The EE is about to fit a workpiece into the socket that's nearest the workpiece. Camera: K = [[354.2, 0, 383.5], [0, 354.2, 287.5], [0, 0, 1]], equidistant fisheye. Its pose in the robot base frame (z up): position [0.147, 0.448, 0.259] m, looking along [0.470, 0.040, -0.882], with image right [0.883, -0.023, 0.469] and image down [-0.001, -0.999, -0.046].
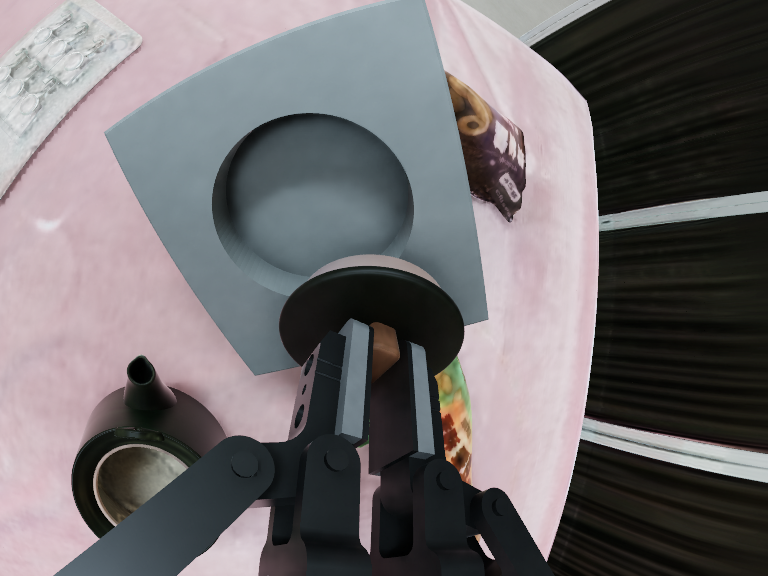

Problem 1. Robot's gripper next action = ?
Swing the workpiece's rear end 4° right and 7° toward the camera, pivoting on its leading end. Move the workpiece 0.0225 m left and 0.0314 m toward the camera. Then push it straight in.
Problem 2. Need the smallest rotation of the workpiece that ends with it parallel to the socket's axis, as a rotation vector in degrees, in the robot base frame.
[-7, 4, 0]
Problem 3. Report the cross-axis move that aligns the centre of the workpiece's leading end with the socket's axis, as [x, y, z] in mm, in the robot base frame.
[-26.3, 26.1, 10.8]
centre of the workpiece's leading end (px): [372, 312]
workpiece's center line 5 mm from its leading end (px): [371, 322]
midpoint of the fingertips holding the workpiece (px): [371, 366]
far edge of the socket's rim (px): [309, 299]
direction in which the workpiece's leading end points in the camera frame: [0.02, -0.68, 0.74]
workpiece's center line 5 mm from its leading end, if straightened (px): [373, 321]
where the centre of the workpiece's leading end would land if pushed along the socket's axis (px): [371, 299]
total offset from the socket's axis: 0.0386 m
